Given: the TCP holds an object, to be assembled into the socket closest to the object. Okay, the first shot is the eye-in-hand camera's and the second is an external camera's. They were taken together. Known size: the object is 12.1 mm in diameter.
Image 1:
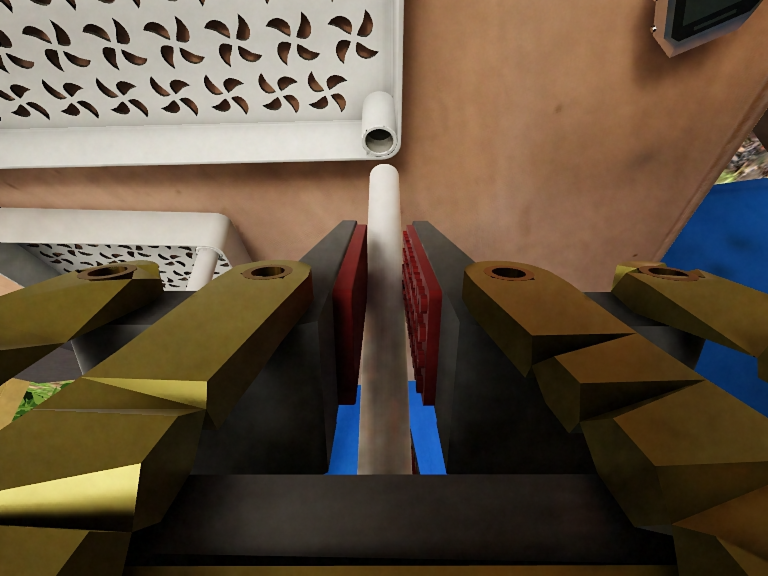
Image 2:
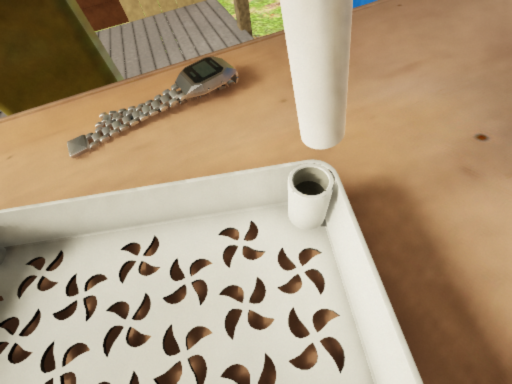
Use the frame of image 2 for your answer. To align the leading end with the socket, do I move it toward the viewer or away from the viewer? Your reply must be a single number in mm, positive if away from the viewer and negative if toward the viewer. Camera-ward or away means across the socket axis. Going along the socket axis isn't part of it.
-3
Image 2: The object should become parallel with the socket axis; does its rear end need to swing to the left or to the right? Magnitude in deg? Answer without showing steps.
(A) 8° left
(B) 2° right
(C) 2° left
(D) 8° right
D
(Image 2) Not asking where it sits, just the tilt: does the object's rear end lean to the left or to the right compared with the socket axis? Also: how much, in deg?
Left, 8°
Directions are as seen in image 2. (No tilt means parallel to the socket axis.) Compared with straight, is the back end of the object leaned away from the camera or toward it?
Toward the camera
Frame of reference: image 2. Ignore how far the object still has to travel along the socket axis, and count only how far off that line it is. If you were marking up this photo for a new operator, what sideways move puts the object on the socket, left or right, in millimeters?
Left, 1 mm
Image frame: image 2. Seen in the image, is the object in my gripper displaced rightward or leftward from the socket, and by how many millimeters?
Rightward, 1 mm
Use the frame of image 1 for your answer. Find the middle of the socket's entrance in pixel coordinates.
(379, 141)
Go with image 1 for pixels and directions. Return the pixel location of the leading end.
(384, 176)
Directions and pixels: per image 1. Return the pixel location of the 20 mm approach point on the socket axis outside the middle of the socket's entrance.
(379, 174)
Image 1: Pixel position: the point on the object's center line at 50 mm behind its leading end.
(384, 264)
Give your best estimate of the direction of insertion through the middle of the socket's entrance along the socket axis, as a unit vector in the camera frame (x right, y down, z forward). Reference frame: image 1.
[-0.01, -0.87, 0.49]
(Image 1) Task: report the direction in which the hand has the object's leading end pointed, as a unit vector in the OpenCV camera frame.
[0.00, -0.78, 0.62]
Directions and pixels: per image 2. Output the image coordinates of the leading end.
(322, 134)
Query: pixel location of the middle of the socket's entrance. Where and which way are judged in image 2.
(310, 179)
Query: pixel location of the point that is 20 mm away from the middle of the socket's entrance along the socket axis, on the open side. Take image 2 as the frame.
(316, 137)
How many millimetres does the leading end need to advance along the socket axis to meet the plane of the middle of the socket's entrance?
19 mm
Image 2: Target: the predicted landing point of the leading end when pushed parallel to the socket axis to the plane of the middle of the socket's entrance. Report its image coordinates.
(315, 174)
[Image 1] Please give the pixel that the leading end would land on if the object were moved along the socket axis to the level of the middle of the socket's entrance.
(384, 146)
